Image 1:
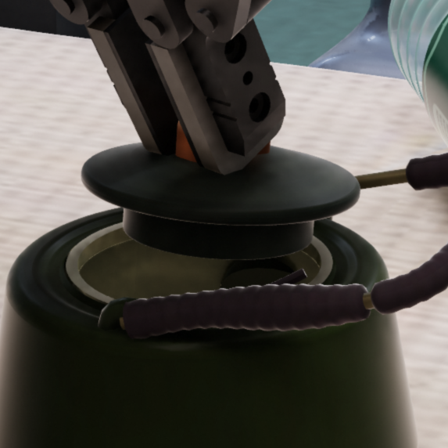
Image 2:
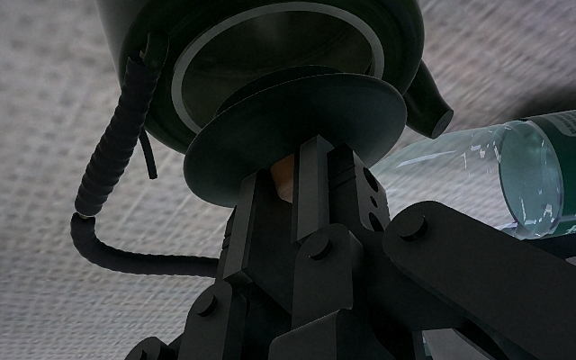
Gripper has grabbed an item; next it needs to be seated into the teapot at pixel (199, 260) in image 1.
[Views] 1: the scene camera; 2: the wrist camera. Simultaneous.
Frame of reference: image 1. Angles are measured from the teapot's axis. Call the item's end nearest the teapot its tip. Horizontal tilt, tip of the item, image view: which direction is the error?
Left
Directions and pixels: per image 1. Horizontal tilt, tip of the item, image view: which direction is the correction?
Right
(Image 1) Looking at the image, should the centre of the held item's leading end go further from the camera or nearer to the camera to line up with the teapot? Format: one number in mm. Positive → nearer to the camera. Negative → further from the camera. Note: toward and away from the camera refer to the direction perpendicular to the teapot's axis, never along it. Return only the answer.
0.8
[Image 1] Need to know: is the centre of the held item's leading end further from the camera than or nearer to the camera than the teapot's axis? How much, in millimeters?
Further, 0.8 mm
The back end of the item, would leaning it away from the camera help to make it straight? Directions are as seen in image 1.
No
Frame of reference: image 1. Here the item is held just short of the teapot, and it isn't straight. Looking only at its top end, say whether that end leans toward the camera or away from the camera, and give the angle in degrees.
Away from the camera, 6°
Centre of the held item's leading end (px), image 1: (217, 232)
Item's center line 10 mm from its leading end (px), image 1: (220, 188)
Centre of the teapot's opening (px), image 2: (280, 87)
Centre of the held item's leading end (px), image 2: (284, 114)
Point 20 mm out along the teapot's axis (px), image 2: (294, 145)
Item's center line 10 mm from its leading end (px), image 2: (295, 144)
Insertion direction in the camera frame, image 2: [-0.19, -0.84, 0.51]
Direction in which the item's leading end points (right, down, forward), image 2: [-0.28, -0.86, 0.42]
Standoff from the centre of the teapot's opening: 6.3 mm
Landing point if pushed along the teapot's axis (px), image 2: (280, 97)
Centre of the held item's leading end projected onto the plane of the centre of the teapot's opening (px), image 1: (218, 259)
